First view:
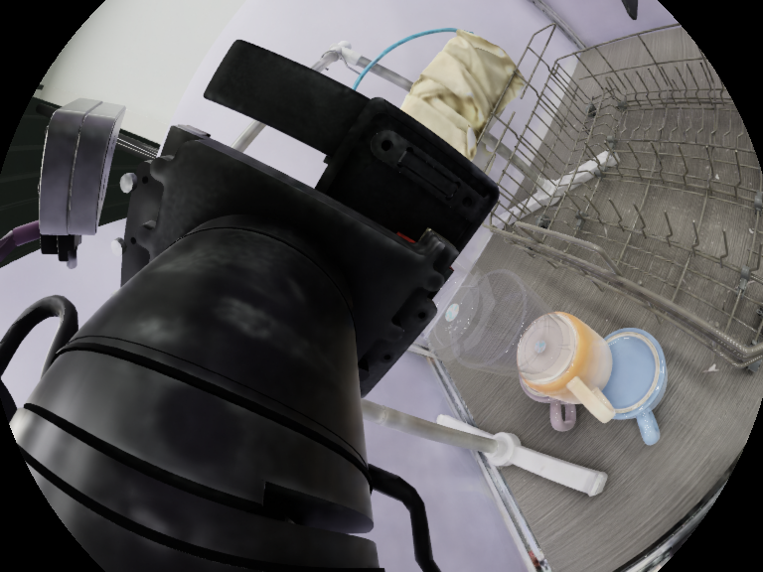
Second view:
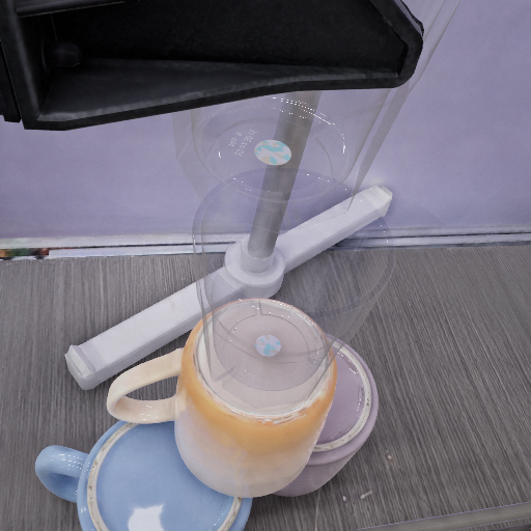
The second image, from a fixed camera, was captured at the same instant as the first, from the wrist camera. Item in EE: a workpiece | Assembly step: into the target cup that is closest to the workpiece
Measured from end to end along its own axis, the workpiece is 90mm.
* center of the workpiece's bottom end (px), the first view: (458, 315)
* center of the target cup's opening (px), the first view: (484, 317)
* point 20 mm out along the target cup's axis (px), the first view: (466, 307)
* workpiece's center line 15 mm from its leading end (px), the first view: (442, 306)
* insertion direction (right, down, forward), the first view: [0.86, 0.41, 0.30]
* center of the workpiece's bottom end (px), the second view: (270, 164)
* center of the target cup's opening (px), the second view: (295, 234)
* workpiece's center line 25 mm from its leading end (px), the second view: (281, 108)
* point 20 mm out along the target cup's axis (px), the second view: (304, 198)
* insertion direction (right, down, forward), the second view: [-0.13, 0.64, 0.76]
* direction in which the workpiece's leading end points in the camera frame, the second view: [-0.13, 0.60, 0.79]
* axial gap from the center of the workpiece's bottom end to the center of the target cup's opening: 32.6 mm
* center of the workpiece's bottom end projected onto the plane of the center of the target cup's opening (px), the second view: (259, 226)
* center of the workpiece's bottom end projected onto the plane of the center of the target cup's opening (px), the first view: (489, 331)
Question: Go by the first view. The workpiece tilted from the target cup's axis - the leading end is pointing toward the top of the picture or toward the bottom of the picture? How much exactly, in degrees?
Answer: down, 3°
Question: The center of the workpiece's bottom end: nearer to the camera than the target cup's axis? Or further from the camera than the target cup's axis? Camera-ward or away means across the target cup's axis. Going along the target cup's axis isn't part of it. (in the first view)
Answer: nearer
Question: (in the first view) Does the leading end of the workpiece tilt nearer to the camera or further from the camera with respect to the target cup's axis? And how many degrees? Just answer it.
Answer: further, 1°
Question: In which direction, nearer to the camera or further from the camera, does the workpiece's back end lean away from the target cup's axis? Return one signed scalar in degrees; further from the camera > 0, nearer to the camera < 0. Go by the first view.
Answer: -1
